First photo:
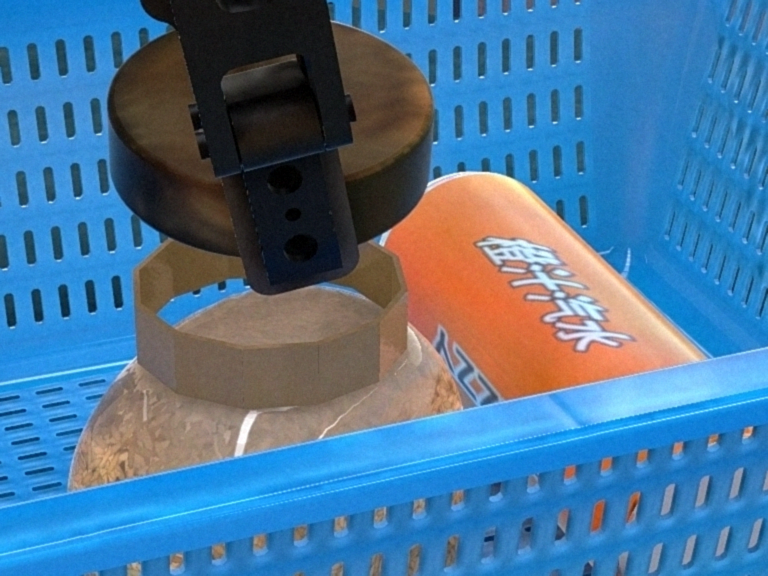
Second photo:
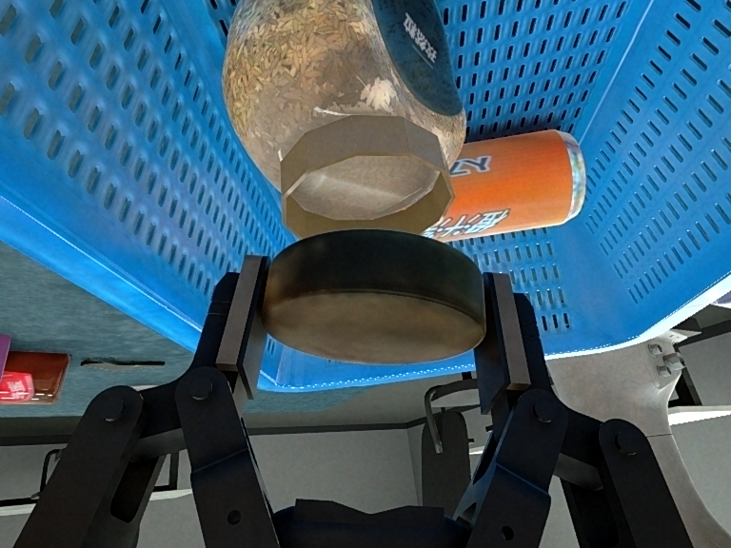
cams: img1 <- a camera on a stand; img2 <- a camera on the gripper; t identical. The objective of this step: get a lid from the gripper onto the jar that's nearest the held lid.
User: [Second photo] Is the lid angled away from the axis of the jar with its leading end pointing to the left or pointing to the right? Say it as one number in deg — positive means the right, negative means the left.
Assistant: +10
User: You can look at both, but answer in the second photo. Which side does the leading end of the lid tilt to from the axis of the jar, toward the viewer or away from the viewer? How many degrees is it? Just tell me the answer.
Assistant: 1° away
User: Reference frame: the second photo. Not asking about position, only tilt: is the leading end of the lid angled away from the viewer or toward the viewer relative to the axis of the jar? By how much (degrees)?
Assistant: 1° away
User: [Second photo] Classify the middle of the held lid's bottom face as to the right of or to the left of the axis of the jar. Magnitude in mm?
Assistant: 1 mm left
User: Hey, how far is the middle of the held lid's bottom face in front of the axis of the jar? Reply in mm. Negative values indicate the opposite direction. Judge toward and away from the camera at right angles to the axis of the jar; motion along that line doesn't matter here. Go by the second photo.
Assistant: -1
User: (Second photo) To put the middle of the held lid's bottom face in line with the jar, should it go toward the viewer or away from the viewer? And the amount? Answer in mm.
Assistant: 1 mm toward
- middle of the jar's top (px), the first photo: (269, 280)
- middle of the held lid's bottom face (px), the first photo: (270, 166)
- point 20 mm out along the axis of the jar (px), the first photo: (267, 194)
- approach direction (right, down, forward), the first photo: [-0.01, 0.88, 0.48]
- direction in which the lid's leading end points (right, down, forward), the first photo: [-0.04, 0.79, 0.61]
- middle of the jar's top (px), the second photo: (367, 210)
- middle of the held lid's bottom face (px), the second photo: (375, 282)
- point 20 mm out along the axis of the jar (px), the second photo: (374, 262)
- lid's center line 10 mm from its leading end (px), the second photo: (373, 312)
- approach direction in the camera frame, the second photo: [-0.11, -0.89, 0.44]
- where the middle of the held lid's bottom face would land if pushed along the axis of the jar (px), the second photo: (365, 211)
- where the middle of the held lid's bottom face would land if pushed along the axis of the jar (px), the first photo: (272, 281)
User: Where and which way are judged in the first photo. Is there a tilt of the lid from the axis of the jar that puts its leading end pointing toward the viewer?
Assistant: no
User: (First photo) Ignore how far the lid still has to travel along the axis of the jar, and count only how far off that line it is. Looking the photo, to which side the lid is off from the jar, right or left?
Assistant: Right
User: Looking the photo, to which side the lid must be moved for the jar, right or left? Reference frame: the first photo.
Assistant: Left
